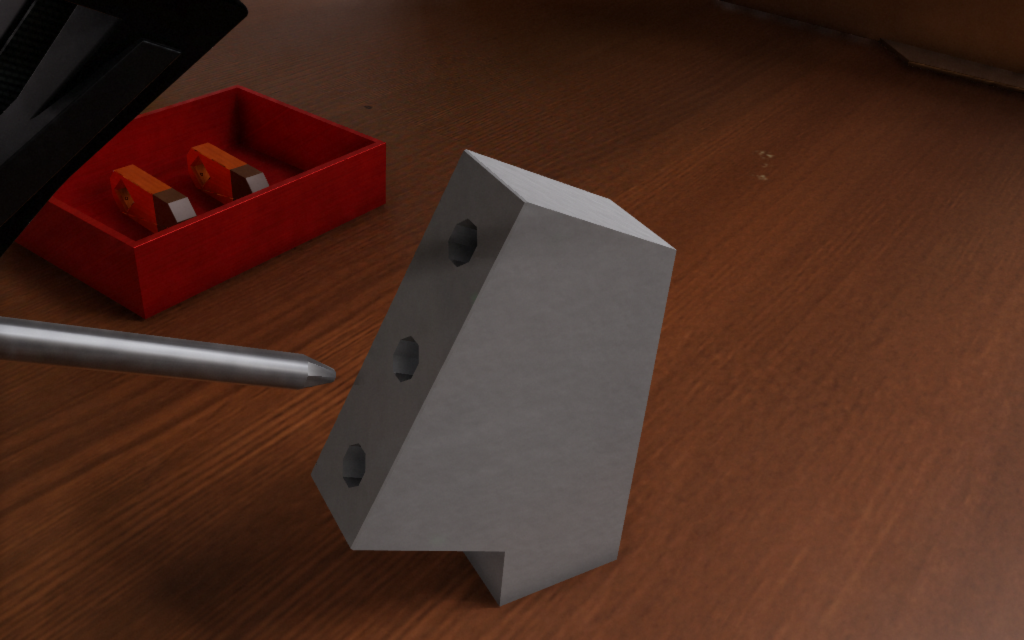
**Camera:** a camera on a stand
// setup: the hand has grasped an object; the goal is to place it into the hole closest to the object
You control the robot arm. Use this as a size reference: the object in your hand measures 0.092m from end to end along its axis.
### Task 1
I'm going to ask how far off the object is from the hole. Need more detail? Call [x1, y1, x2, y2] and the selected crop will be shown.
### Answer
[170, 200, 520, 550]
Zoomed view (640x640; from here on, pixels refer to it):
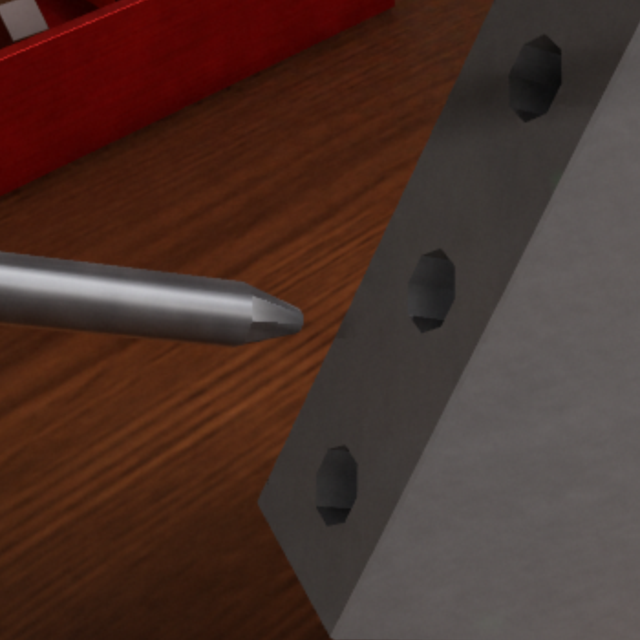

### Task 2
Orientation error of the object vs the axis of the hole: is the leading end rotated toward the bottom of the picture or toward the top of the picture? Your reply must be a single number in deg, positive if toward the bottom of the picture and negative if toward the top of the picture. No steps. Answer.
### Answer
-1.5

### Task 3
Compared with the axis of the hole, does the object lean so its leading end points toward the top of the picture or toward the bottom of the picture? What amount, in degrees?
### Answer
1.5° up

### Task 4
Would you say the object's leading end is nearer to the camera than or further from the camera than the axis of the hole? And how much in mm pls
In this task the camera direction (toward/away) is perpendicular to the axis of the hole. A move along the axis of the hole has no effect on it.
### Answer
5.3 mm further

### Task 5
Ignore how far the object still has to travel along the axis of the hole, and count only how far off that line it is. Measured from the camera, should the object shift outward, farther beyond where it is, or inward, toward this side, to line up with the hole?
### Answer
Inward

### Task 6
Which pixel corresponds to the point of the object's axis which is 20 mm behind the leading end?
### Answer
x=126, y=302

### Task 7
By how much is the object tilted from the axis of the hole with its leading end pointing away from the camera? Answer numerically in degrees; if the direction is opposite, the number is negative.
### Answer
0.0

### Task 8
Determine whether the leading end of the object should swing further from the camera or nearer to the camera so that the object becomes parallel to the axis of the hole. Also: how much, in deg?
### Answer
0.0°

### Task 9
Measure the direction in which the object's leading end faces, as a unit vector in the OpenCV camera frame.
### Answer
[0.76, 0.13, 0.64]

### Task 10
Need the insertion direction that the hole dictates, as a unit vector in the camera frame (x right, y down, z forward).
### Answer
[0.75, 0.16, 0.64]

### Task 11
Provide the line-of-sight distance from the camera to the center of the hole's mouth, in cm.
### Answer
19.7 cm

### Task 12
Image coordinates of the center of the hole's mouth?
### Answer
x=431, y=290

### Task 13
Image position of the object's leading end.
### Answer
x=299, y=321

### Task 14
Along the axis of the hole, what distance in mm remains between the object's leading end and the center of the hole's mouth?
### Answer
12.7 mm

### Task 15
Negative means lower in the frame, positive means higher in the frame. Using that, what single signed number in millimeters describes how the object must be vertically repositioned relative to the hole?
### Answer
+5.5 mm

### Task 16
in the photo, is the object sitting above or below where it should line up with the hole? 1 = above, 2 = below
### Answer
2
